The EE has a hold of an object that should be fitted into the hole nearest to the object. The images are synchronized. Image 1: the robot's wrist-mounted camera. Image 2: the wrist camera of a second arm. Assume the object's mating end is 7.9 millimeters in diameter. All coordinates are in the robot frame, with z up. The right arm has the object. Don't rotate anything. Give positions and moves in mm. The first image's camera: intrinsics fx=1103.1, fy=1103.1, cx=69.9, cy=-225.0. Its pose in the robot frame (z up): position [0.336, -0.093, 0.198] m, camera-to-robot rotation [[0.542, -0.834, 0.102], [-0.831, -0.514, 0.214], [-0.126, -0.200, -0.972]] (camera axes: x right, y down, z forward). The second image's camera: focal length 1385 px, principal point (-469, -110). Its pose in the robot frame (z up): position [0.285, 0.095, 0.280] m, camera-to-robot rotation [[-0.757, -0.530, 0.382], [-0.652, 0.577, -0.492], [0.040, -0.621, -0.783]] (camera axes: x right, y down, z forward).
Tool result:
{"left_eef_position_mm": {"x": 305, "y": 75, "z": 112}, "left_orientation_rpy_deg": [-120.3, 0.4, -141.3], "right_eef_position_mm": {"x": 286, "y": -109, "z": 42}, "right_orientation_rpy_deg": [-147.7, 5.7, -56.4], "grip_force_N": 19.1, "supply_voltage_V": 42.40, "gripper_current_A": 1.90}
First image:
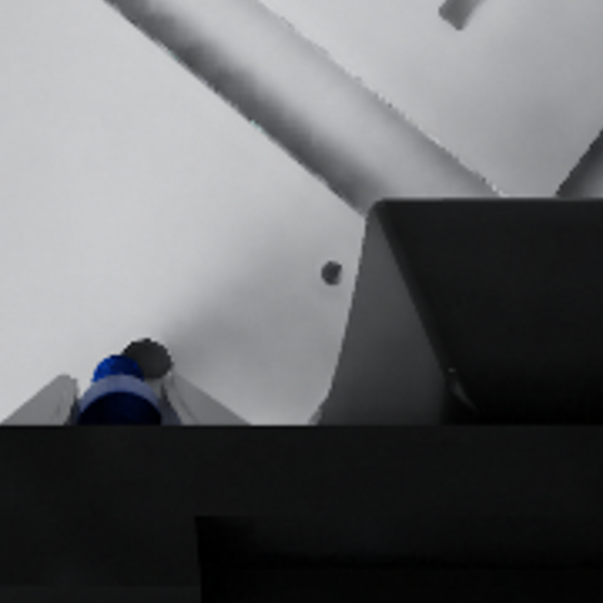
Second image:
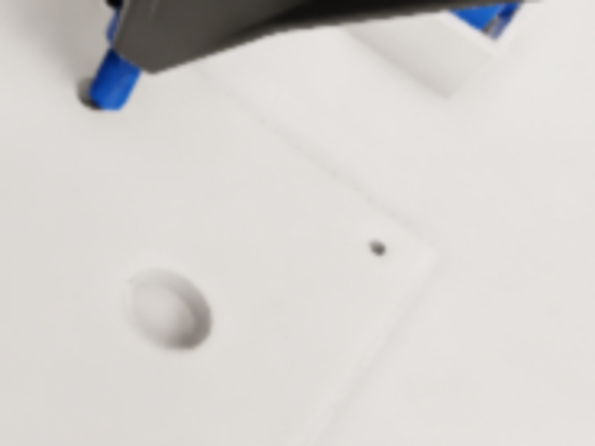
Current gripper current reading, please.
1.90 A

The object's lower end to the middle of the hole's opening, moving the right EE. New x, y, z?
{"x": 288, "y": -112, "z": 37}

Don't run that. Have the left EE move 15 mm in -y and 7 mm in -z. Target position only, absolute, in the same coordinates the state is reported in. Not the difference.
{"x": 305, "y": 60, "z": 105}
